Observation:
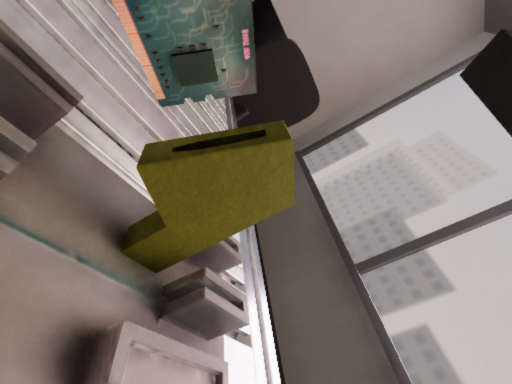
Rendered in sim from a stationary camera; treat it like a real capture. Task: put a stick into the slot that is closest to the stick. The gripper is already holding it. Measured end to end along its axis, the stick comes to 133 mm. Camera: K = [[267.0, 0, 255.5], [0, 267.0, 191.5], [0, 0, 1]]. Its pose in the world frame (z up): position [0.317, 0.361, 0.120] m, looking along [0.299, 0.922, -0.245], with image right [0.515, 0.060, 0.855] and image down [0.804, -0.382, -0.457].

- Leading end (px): [209, 98]
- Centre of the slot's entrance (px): [219, 141]
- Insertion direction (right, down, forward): [0.12, 0.76, 0.64]
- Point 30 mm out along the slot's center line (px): [196, 47]
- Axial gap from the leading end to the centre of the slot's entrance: 0.0151 m
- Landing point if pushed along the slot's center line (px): [219, 140]
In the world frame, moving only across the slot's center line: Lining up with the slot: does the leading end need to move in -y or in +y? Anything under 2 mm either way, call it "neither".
neither
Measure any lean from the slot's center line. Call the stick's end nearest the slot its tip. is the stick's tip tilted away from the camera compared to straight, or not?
yes
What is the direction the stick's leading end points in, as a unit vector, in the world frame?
[0.69, 0.60, -0.40]
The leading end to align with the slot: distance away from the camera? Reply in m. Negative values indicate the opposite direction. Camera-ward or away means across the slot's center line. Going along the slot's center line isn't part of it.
-0.0007
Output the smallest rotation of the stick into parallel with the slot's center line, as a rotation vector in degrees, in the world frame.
[-7, -4, -18]
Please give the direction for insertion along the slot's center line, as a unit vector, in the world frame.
[0.86, 0.31, -0.40]
